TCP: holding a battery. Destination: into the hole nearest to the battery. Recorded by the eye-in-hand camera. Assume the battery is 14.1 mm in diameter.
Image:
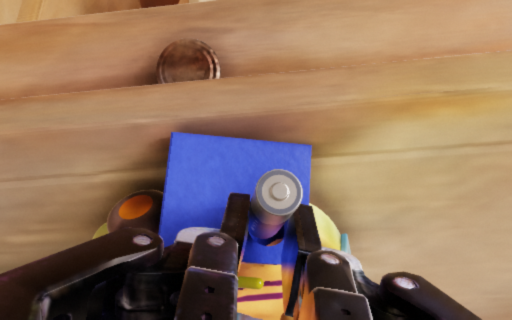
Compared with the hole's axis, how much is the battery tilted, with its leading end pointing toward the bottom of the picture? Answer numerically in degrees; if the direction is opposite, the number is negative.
0

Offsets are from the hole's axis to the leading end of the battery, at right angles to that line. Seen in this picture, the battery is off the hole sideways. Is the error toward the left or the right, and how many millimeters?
Toward the left, 2 mm

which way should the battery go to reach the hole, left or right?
right

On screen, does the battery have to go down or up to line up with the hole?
Down

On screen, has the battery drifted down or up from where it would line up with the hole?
Up

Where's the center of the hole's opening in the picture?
[268, 225]

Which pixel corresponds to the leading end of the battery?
[262, 220]

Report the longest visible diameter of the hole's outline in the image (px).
42 px

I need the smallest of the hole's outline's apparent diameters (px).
41 px

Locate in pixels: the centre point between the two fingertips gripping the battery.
[266, 225]

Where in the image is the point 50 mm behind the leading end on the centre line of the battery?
[279, 191]

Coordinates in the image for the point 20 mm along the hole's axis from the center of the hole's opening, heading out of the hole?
[274, 216]

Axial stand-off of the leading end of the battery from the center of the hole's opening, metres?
Can't tell exactly from nearly end-on: probably 0.000 to 0.005 m. A side view would help.

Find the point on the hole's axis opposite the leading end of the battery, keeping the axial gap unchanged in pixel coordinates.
[268, 224]

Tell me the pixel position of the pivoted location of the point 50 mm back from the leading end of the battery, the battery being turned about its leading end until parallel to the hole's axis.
[279, 192]

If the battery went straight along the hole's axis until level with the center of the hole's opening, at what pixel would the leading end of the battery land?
[262, 221]
